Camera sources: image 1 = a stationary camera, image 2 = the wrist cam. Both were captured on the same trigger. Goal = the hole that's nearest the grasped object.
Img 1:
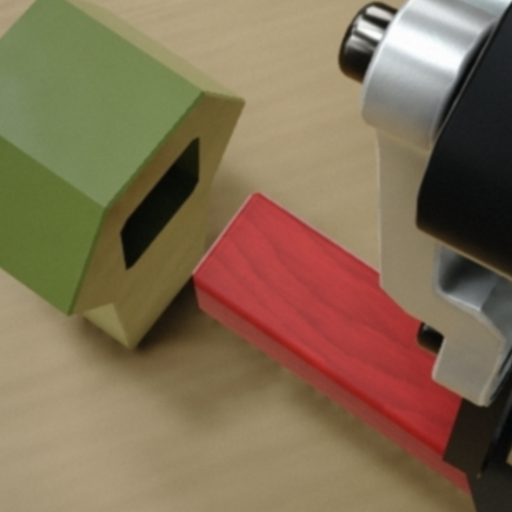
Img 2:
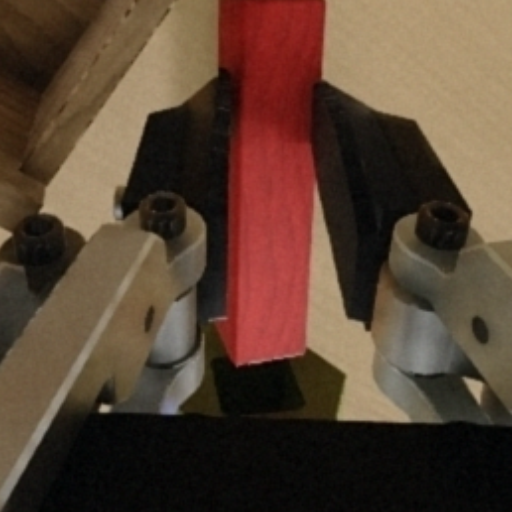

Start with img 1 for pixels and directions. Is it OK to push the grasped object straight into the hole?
Not yet. Roll the grasped object 6° clockwise, as seen from its rear end. Then push it straight in.
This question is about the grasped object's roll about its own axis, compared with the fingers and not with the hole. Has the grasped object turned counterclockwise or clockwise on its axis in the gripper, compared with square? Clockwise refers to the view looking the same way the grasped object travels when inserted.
Counterclockwise
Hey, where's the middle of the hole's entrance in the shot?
(161, 205)
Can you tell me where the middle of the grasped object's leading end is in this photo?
(222, 246)
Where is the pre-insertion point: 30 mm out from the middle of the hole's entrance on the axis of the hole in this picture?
(315, 310)
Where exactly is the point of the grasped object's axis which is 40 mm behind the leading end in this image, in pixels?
(435, 391)
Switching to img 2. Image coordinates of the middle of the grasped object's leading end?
(258, 339)
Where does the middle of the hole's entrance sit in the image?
(255, 381)
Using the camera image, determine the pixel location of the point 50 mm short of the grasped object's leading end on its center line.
(265, 140)
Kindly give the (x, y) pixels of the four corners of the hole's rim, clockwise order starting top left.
(208, 357), (284, 351), (308, 408), (222, 417)
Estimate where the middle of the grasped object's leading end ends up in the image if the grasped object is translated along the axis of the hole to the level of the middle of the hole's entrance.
(256, 382)
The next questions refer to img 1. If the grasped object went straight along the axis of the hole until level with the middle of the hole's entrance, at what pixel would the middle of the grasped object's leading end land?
(161, 204)
